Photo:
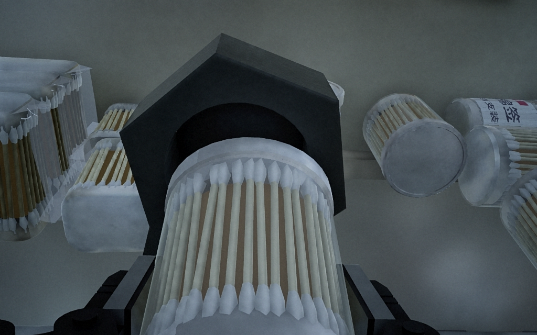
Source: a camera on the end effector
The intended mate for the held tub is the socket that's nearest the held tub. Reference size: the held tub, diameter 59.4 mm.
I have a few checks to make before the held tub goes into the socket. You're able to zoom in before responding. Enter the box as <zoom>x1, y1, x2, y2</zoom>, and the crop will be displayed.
<zoom>150, 5, 480, 335</zoom>
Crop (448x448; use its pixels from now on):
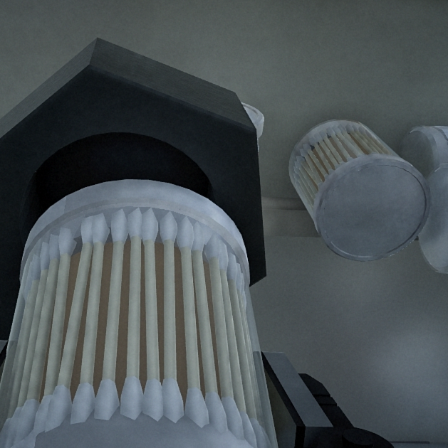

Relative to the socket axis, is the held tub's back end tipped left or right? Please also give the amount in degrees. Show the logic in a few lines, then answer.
Leading end at (135, 265)
50 mm back along its center line: (133, 436)
If it were straight, that would be at (136, 398)
The difference has a component of 1.8 px left
At about 4.97 px/mm, that's 1.8 / 4.97 = 0.4 mm
Its back end leans asin(0.4 / 50) = 0° that way
So: 0 deg

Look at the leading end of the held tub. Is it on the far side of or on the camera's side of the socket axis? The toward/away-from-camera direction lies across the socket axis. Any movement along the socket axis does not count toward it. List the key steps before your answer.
Leading end at (135, 265), socket at (120, 228)
Gap along the axis ≈ 19.7 mm
Pushed straight in, it lands at (135, 231)
Its miss has a component of 2.5 px away from the camera
Scale that way ≈ 2.94 px/mm
Offset = 2.5 / 2.94 = 0.9 mm
So: far side

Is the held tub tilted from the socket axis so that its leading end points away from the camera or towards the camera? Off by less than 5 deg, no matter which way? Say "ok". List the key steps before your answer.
If it were straight, the held tub would be seen about 31° from end-on
It's seen about 45° from end-on
Its back end leans 45 - 31 = 14° away from the camera, so its leading end points towards the camera
So: towards
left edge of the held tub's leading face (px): (24, 263)
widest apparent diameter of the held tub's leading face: 221 px
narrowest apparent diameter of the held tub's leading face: 157 px
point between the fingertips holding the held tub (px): (134, 389)
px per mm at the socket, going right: 3.3
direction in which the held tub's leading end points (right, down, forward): [-0.02, -0.65, 0.76]
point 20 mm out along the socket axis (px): (119, 263)
